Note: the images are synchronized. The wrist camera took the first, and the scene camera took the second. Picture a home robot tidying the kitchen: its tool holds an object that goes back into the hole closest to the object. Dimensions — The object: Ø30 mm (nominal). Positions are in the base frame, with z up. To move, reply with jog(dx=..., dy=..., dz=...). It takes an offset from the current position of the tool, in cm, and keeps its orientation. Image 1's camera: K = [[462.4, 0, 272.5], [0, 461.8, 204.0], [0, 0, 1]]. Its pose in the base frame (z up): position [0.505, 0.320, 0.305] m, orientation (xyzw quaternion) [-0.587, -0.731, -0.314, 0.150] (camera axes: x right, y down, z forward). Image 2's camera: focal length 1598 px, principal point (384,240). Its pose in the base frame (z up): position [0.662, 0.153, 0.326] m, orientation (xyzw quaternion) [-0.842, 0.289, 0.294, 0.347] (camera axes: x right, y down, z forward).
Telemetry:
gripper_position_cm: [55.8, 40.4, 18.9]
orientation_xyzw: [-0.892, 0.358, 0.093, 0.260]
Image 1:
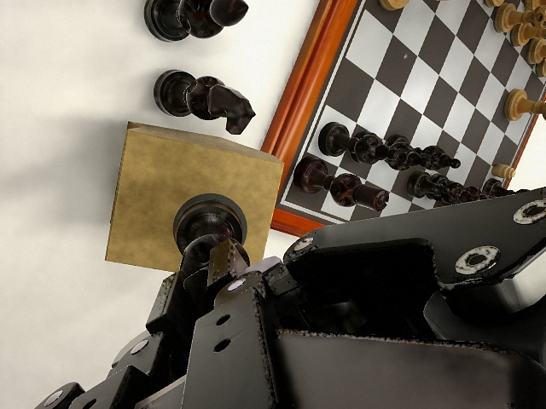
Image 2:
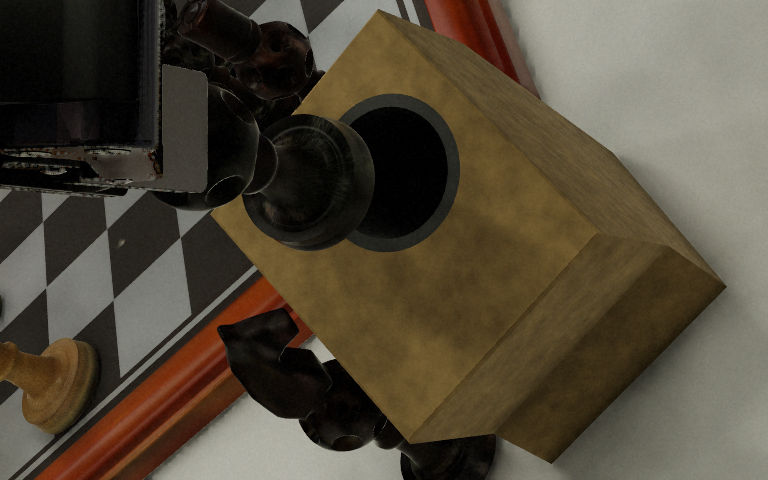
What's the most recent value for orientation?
[-0.892, 0.358, 0.093, 0.260]
